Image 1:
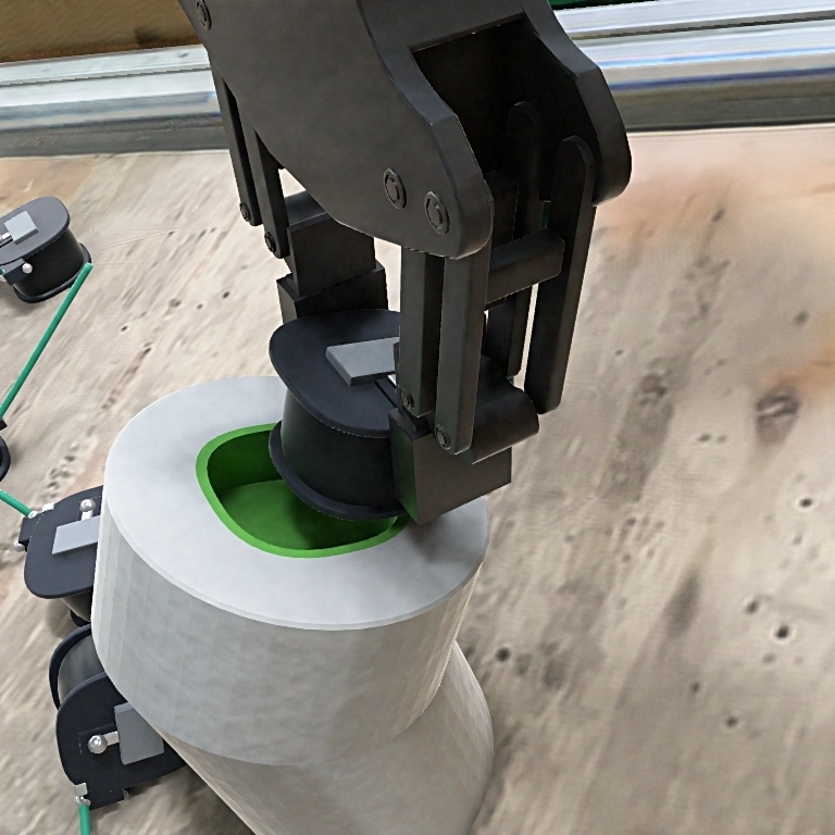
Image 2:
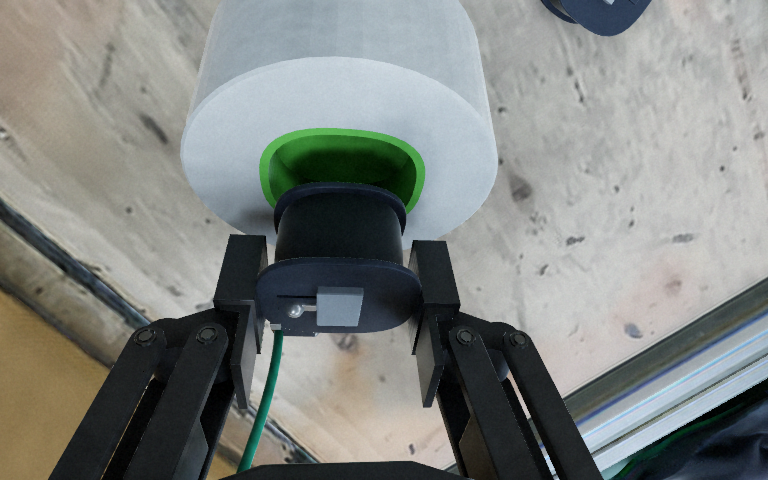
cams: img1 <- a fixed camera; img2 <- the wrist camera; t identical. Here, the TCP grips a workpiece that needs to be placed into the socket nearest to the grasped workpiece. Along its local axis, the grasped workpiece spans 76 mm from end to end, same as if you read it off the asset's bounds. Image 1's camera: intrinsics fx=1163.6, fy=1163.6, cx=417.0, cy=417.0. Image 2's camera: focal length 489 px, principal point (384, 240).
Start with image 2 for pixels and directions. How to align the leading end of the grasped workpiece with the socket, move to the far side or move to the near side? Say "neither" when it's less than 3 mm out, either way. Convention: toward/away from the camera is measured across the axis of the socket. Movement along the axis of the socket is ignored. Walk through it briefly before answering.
Image 2: leading end at (340, 222), socket at (342, 185)
Image 1: leading end at (359, 462), socket at (304, 484)
Let g be the gap along the axis, d the offset away from image 2's camera, and s the offset to the right in image 2
s ≈ -0.3 mm
In image 2 it looks 8.8 mm out along the axis: 0.8 g + 0.6 d = 8.8
In image 1 it looks 8.8 mm across the axis (right is positive): 0.82 d - 0.57 s = 8.8
Solving: g = 3.1 mm, d = 10.5 mm
So: Near side

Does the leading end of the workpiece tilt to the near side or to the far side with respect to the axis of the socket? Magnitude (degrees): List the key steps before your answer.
If it were straight, the workpiece would be seen about 58° from end-on
It's seen about 56° from end-on
Its tail end leans 58 - 56 = 2° to the near side, so its leading end points to the far side
So: 2 degrees to the far side

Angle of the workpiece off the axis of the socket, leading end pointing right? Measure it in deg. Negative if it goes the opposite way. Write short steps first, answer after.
Leading end at (340, 222)
50 mm back along its center line: (334, 443)
If it were straight, that would be at (333, 445)
The difference has a component of 1.6 px right
At about 5.35 px/mm, that's 1.6 / 5.35 = 0.3 mm
Its tail end leans asin(0.3 / 50) = 0° that way
So: 0
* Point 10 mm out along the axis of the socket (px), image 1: (313, 440)
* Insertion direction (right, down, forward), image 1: [-0.22, 0.80, 0.56]
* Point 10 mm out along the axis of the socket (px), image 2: (341, 222)
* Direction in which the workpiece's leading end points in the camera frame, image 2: [-0.03, -0.85, 0.53]
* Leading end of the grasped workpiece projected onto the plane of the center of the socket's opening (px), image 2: (340, 211)
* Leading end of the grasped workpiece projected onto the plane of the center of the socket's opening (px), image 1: (355, 475)
